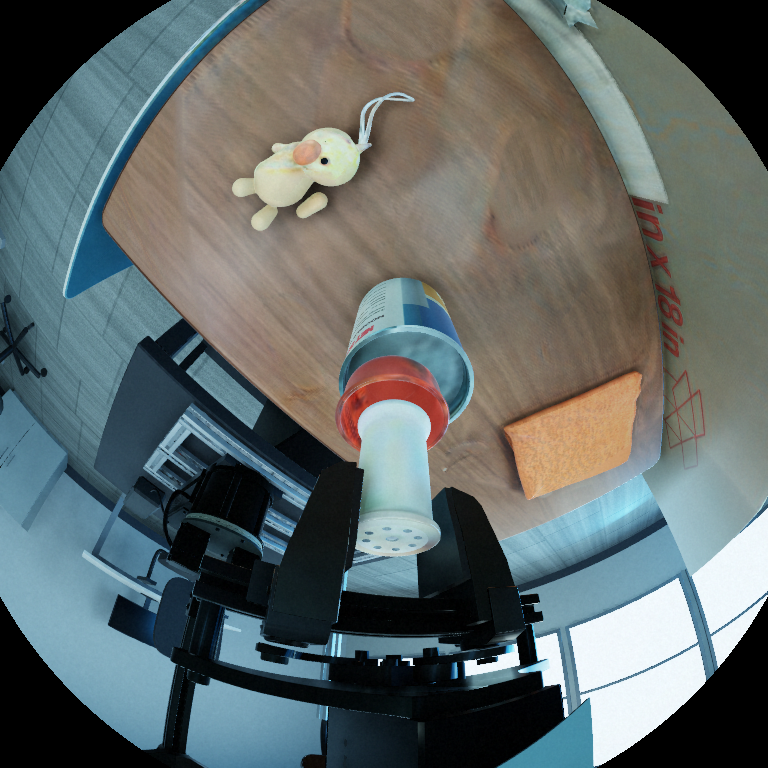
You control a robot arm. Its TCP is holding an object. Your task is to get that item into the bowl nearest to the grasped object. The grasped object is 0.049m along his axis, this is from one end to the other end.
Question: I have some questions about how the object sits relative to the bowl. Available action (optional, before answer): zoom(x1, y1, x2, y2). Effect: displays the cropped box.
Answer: zoom(240, 330, 490, 580)
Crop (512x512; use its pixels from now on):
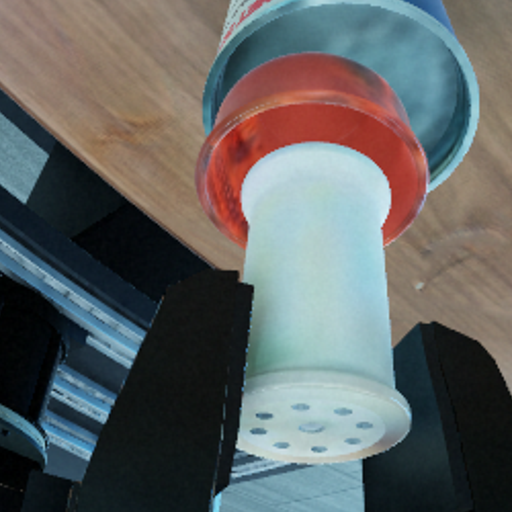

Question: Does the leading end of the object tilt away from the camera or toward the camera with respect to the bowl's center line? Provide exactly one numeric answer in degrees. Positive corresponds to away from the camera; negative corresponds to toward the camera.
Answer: -1

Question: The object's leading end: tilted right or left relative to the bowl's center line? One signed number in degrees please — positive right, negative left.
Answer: 1
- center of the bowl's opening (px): (311, 191)
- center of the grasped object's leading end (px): (315, 198)
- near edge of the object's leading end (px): (316, 141)
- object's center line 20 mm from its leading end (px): (314, 278)
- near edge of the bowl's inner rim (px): (311, 104)
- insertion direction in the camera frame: [0.03, -0.58, 0.81]
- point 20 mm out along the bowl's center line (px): (311, 269)
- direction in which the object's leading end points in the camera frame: [0.04, -0.60, 0.80]
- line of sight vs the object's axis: 45°
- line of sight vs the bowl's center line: 43°
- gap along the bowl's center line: 2 mm
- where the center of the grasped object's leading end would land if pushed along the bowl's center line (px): (315, 192)
